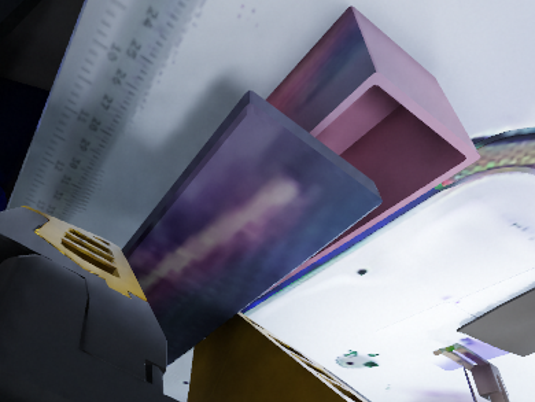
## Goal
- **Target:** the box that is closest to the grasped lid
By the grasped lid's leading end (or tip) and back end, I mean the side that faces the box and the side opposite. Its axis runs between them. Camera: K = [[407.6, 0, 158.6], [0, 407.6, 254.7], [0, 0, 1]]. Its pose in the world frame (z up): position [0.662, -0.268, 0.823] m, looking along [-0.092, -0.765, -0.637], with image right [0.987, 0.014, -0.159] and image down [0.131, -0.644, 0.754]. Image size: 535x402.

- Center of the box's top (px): (271, 237)
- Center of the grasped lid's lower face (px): (186, 267)
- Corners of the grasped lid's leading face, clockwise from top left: (249, 88), (376, 183), (153, 363), (65, 320)
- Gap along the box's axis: 9.7 mm
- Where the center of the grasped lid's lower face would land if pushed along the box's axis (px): (190, 242)
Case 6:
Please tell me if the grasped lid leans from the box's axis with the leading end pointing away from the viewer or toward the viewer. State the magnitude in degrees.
8.0° away
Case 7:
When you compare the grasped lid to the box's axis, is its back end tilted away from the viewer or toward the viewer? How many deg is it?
8.0° toward
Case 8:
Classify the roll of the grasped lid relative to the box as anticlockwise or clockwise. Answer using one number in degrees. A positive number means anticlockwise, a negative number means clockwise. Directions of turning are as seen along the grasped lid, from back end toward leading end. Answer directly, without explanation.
-0.2
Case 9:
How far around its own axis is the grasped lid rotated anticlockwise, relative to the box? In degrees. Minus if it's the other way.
-0.2
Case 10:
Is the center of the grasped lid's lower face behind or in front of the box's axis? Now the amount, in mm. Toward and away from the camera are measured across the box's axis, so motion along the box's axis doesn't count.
4.2 mm behind
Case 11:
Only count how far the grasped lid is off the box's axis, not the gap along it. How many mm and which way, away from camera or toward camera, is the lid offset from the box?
4.2 mm away from the camera.
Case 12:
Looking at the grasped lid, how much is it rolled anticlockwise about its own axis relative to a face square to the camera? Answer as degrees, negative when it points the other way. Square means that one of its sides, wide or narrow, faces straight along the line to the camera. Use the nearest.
-28.3
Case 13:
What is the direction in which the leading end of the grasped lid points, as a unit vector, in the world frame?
[0.00, -0.14, -0.99]
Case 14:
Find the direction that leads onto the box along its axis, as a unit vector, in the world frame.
[0.00, 0.00, -1.00]
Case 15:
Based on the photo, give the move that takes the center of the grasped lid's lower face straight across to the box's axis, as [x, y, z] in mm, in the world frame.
[22.8, 6.5, 0.0]
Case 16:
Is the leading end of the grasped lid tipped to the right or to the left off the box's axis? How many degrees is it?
0.9° left
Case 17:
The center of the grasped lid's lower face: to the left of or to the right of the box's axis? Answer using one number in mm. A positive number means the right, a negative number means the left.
-23.4
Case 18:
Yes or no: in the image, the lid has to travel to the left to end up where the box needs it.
No
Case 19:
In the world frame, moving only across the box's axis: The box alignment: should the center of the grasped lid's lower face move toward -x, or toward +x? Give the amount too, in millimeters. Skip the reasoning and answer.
22.8 mm +x
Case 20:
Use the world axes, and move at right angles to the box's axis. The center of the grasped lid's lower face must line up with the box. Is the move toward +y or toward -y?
+y
